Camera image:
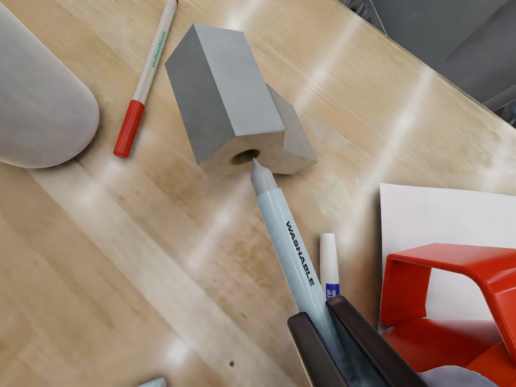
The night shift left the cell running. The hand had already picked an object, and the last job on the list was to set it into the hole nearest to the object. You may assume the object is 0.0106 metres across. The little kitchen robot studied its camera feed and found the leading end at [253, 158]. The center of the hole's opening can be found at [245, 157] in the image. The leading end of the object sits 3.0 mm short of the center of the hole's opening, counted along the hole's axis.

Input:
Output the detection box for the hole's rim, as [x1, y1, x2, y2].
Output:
[231, 149, 259, 164]
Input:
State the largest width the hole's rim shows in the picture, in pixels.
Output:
30 px
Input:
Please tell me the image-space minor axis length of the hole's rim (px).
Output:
11 px
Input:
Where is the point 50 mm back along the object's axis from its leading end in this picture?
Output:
[305, 287]
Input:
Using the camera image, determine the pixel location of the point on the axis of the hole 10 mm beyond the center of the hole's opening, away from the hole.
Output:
[254, 179]
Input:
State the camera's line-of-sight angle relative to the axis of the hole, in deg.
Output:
68°
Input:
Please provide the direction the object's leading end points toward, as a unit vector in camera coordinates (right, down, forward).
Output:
[-0.36, -0.92, 0.15]
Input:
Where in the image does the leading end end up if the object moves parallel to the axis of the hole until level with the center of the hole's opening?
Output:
[250, 151]
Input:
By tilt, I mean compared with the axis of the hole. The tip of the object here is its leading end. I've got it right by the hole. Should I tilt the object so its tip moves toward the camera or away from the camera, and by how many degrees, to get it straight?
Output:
Tip away from the camera, 2°
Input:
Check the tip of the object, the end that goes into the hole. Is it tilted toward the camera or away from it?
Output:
Toward the camera
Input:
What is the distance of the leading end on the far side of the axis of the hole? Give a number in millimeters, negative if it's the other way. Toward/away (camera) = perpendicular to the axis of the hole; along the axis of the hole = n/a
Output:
-4
